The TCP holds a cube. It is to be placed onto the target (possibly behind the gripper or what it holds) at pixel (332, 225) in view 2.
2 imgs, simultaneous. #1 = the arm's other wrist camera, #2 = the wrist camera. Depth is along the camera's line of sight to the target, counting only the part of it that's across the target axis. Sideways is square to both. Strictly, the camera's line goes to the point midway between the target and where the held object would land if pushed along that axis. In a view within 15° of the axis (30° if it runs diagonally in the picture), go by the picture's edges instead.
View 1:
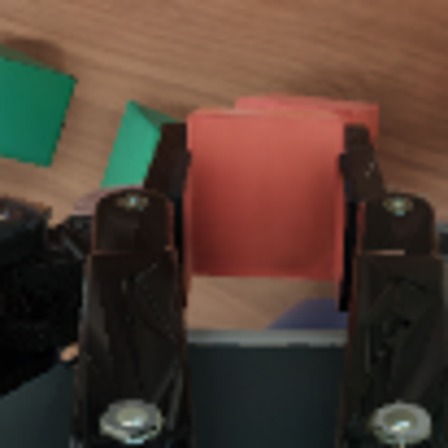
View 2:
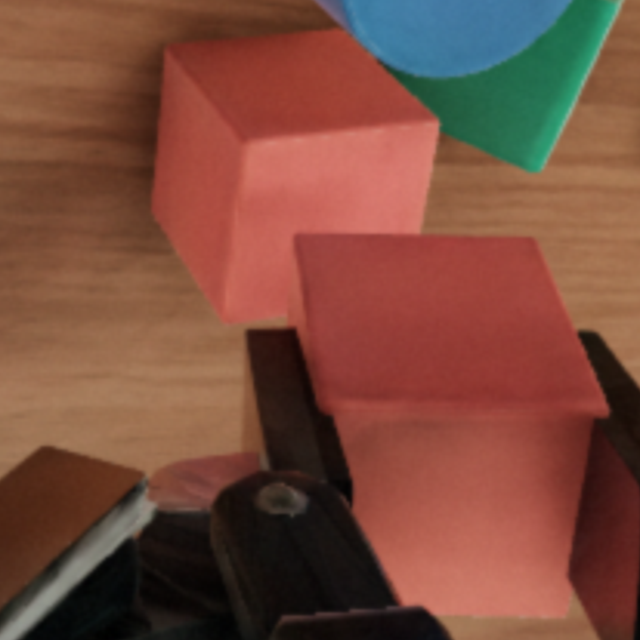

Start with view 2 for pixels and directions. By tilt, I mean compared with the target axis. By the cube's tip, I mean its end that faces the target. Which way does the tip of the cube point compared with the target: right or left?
Right
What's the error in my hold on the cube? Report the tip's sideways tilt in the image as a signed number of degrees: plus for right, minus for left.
16.1°
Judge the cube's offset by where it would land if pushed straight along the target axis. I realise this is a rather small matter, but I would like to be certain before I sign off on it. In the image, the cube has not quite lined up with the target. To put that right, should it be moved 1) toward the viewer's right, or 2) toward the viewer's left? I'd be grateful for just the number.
1
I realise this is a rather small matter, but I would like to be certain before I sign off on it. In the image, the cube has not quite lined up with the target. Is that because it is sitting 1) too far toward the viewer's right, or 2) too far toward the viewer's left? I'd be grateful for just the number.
2
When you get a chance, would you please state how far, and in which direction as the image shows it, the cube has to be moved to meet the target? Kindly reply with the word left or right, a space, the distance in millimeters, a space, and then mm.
right 1.6 mm
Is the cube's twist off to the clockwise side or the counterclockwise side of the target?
counterclockwise
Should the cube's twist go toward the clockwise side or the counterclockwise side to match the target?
clockwise
